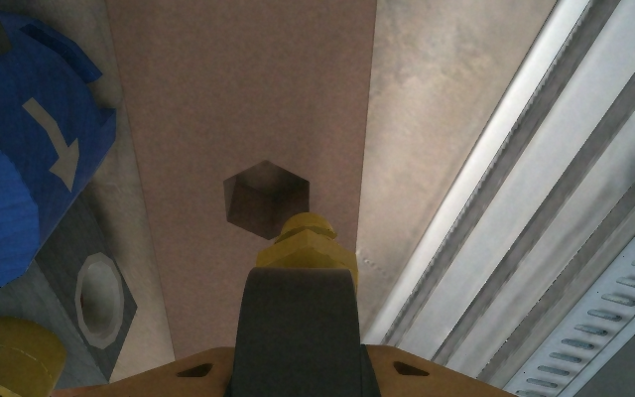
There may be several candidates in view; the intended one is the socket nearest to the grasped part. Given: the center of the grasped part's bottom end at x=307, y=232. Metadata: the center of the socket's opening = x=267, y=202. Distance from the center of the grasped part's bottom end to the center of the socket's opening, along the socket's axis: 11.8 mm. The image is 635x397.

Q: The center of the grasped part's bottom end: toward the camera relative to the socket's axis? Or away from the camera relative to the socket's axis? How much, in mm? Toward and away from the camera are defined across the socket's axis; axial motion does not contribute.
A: 1.8 mm away
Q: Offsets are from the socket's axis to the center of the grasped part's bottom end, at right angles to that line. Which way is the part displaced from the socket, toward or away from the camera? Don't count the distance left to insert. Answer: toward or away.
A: away
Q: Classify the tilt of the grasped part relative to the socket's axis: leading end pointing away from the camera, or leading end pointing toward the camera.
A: away
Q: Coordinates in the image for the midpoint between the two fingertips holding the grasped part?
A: x=299, y=369
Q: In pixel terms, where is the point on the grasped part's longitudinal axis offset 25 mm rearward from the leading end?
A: x=306, y=284
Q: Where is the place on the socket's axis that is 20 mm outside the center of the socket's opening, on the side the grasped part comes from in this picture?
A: x=262, y=242
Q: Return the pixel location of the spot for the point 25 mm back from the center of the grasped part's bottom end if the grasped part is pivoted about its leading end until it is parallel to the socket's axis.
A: x=307, y=293
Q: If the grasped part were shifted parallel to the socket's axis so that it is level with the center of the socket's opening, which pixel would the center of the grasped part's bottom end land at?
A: x=307, y=209
